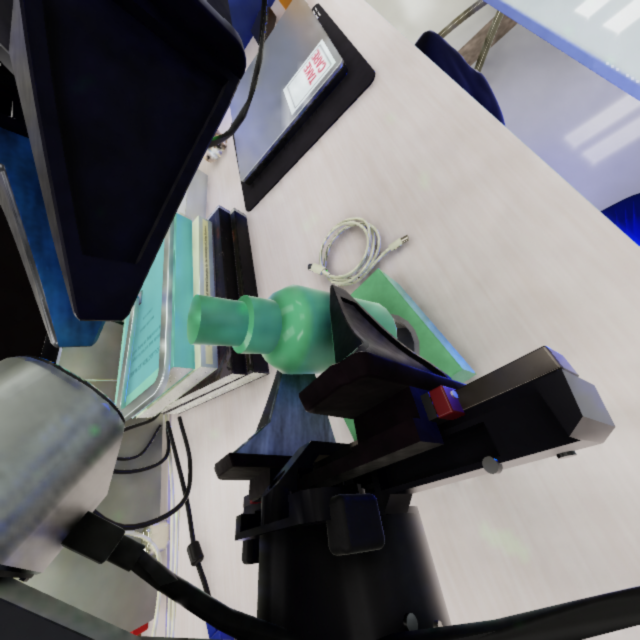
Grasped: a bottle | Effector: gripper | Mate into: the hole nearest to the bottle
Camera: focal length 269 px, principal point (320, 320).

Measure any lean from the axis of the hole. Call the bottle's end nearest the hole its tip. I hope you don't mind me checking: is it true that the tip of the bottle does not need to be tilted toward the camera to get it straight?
Yes
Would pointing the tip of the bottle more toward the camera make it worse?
Yes
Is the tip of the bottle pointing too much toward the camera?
Yes
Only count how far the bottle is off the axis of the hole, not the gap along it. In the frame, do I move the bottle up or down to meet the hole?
down
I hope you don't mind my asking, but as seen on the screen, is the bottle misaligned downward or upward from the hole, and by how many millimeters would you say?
Upward, 5.3 mm
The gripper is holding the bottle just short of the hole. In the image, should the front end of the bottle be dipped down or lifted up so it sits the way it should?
down
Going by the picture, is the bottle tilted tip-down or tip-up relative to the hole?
tip-up
